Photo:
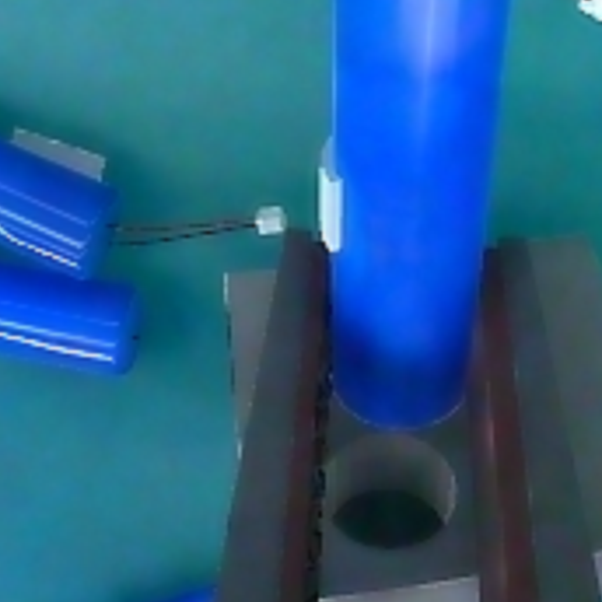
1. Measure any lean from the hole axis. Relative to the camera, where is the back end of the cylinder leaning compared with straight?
Away from the camera
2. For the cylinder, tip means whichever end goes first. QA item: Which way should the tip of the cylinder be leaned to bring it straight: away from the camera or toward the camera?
The tip should be leaned 9.8° away from the camera.
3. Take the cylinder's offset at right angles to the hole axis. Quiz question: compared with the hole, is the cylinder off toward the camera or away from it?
Away from it
